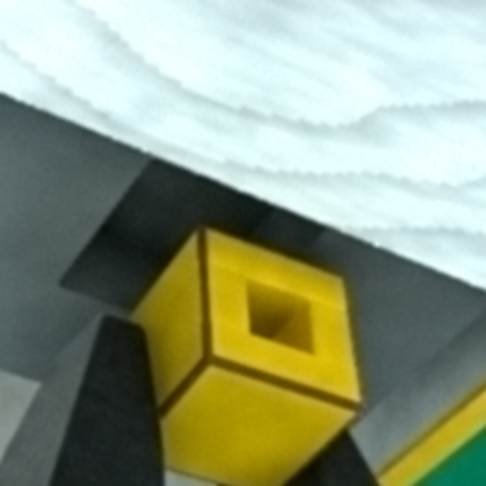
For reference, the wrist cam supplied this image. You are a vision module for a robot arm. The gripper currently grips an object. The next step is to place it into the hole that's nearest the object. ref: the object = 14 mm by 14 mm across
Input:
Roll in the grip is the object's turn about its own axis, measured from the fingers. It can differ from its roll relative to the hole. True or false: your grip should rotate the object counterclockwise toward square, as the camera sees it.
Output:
False
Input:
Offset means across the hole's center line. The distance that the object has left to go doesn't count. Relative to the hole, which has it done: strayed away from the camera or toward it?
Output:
away
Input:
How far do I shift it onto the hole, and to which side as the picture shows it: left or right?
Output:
3.3 mm to the left
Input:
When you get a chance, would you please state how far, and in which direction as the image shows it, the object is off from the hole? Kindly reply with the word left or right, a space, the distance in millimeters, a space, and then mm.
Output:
right 3.3 mm
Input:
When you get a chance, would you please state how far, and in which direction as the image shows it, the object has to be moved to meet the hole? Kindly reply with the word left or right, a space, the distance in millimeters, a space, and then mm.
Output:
left 3.3 mm
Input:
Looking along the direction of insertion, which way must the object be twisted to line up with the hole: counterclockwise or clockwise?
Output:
clockwise
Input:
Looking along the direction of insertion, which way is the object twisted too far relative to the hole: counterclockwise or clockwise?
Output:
counterclockwise
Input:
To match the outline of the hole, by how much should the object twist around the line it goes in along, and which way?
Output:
Clockwise, 2°.
